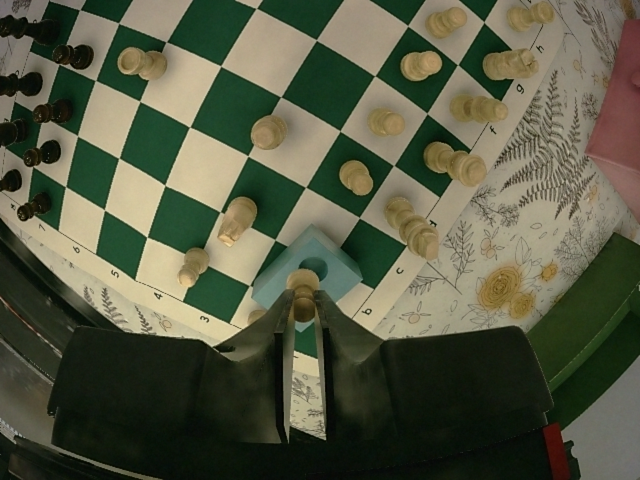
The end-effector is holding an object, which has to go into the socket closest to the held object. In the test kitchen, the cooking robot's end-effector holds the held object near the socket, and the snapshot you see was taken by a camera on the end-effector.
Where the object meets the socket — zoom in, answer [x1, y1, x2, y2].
[230, 230, 350, 350]
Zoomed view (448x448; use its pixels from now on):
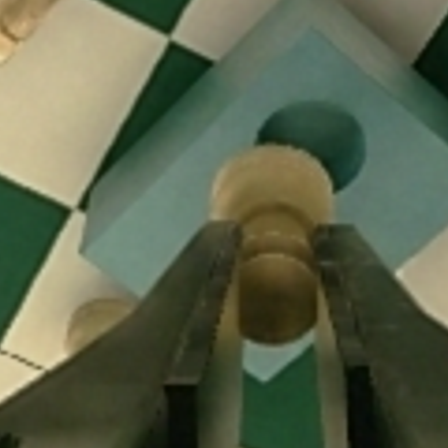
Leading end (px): (272, 196)
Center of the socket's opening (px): (310, 151)
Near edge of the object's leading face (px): (267, 143)
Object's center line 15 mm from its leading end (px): (272, 259)
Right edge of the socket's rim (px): (367, 146)
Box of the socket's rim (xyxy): [252, 100, 367, 199]
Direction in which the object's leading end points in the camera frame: [-0.06, -0.40, 0.92]
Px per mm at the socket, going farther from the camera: 5.8
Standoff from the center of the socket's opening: 17.7 mm
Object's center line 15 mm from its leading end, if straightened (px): (274, 260)
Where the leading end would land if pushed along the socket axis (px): (269, 133)
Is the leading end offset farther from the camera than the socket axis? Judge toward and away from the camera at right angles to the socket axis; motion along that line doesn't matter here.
No
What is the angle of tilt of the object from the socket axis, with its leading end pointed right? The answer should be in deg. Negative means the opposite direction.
0.9
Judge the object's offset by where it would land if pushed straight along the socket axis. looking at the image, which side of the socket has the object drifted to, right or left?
left
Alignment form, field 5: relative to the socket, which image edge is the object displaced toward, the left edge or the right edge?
Left edge
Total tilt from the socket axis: 1.1°
